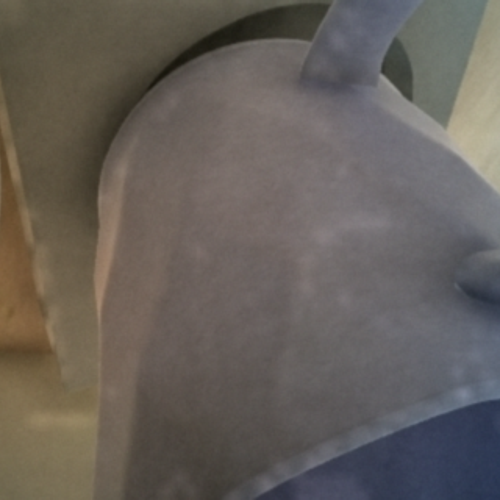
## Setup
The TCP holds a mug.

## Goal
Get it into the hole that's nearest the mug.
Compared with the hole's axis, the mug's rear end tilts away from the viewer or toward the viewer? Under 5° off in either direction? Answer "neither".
toward

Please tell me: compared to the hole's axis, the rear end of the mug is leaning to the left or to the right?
left

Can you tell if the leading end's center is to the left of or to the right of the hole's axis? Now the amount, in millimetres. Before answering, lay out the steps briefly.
Leading end at (262, 185), hole at (271, 145)
Gap along the axis ≈ 9.6 mm
Pushed straight in, it lands at (245, 157)
Its miss has a component of 27.8 px to the left
Scale that way ≈ 4.45 px/mm
Offset = 27.8 / 4.45 = 6.2 mm
Final answer: 6.2 mm left
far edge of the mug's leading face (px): (318, 284)
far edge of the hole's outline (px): (315, 225)
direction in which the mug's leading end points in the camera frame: [-0.25, -0.60, 0.76]
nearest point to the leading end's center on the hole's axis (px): (288, 173)
